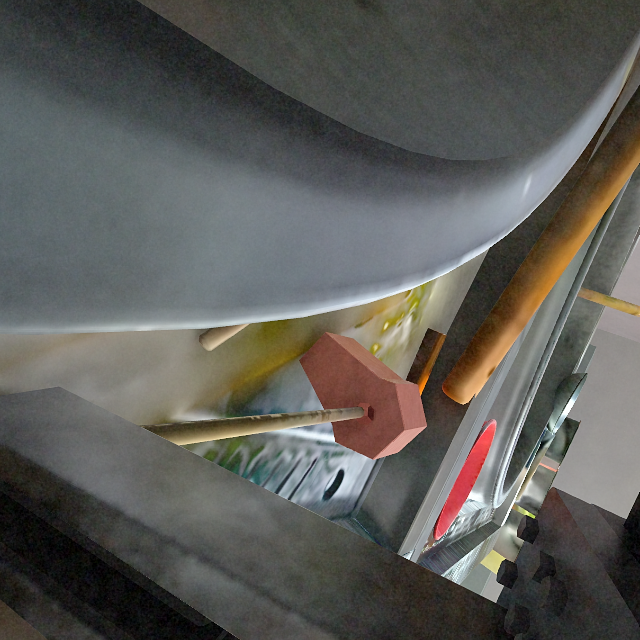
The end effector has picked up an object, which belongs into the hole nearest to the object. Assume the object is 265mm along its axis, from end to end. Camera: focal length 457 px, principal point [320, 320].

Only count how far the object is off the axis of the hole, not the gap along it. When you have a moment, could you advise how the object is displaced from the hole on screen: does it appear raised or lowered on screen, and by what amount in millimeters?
Raised, 0.9 mm

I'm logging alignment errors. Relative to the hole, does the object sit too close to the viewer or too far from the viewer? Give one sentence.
It sits too far from the viewer.

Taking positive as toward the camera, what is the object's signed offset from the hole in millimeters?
-1.3 mm

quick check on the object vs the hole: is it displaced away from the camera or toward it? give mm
away from the camera, 1.3 mm
